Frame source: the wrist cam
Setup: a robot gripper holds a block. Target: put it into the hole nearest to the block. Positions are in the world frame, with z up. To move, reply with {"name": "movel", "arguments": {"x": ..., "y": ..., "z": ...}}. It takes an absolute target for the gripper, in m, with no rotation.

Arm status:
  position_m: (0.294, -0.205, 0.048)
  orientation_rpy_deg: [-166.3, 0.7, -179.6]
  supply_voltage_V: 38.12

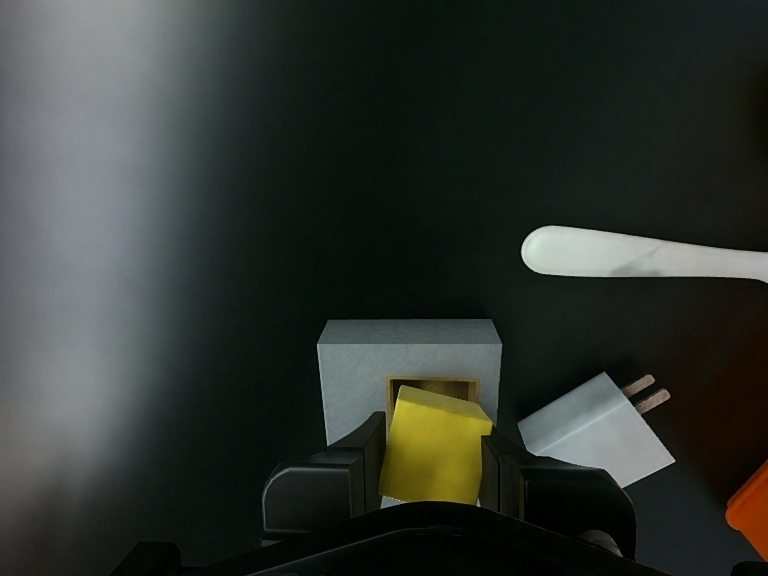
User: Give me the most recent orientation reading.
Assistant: [-166.3, 0.7, -179.6]

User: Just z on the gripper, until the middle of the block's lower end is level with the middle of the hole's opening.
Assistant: {"name": "movel", "arguments": {"x": 0.294, "y": -0.205, "z": 0.036}}

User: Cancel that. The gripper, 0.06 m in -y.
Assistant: {"name": "movel", "arguments": {"x": 0.294, "y": -0.265, "z": 0.048}}
